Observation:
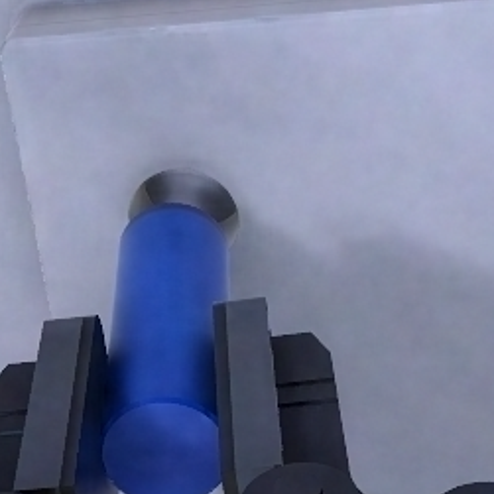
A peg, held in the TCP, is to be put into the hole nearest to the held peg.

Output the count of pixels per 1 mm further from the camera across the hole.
5.8
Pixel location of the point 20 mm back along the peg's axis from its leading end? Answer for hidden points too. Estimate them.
x=170, y=322
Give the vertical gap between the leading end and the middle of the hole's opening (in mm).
9
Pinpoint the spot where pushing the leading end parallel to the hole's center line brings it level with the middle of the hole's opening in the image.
x=182, y=220
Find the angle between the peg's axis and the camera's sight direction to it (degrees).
30
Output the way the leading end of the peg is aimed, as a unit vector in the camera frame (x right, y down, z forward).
[0.04, -0.43, 0.90]
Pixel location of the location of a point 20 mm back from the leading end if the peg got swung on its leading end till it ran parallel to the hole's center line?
x=152, y=320
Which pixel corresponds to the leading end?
x=173, y=249
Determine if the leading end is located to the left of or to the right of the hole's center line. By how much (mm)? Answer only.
0 mm
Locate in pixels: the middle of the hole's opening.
x=183, y=219
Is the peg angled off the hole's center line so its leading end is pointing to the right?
no
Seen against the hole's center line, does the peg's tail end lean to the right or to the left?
right
